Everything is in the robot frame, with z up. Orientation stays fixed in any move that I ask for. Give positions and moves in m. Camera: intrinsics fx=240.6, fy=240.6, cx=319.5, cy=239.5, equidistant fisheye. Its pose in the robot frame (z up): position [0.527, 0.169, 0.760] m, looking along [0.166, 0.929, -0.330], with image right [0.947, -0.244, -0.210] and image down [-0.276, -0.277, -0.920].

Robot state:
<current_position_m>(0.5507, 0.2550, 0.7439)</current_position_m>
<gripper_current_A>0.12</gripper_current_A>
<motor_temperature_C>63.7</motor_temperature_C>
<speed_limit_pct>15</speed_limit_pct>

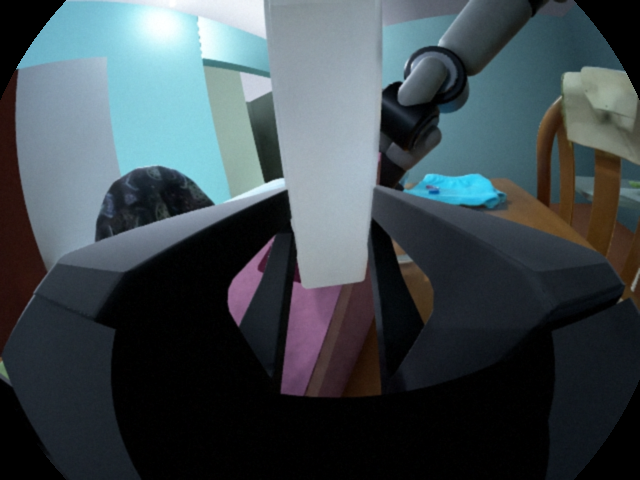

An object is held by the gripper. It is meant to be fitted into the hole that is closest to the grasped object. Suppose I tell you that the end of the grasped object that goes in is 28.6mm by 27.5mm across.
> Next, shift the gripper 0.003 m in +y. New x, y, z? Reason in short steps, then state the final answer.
Now at (0.5507, 0.2550, 0.7439)
Move by (0.0000, 0.0030, 0.0000)
x: 0.5507 + 0.0000 = 0.5507
y: 0.2550 + 0.0030 = 0.2580
z: 0.7439 + 0.0000 = 0.7439
=> (0.5507, 0.2580, 0.7439)
